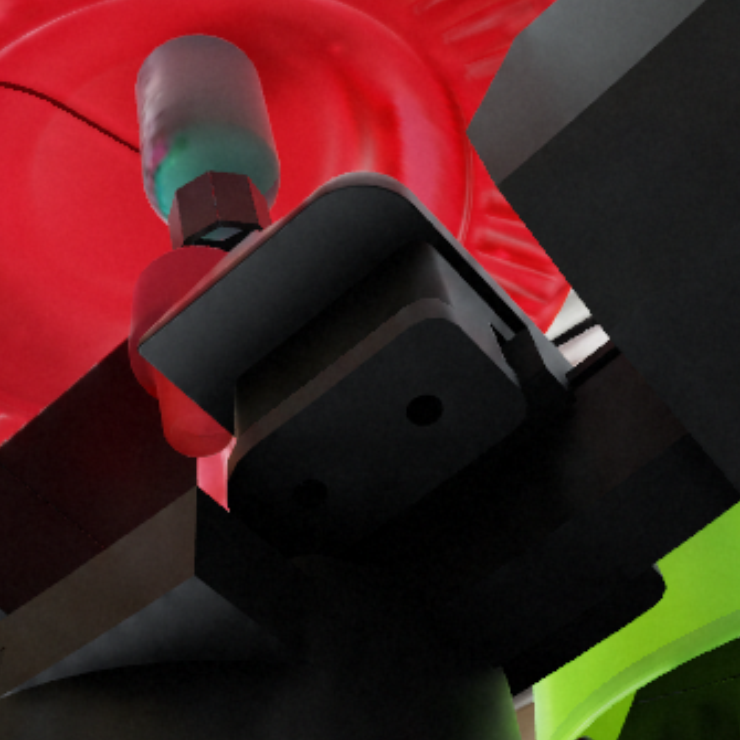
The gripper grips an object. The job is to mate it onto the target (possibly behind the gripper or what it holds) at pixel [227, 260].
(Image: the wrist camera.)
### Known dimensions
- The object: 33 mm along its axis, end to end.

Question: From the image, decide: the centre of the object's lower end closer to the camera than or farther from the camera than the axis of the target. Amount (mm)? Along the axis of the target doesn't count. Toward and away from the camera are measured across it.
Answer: farther, 1.9 mm

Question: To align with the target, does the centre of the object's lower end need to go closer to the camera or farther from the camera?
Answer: closer

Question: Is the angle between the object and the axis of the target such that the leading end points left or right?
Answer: right

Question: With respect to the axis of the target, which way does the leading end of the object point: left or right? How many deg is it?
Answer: right, 3 degrees

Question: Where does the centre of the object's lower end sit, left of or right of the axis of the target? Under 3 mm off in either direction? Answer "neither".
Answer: left

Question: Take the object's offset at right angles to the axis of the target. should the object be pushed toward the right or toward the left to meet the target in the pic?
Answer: toward the right

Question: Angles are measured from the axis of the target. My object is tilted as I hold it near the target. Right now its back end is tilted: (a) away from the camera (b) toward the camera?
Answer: b

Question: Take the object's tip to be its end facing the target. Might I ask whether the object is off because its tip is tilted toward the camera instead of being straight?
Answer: No

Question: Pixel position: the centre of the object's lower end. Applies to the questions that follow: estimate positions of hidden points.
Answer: (200, 300)

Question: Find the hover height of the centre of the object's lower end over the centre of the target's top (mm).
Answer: 6.0 mm

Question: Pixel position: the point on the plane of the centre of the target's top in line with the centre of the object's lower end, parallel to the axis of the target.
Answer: (196, 275)
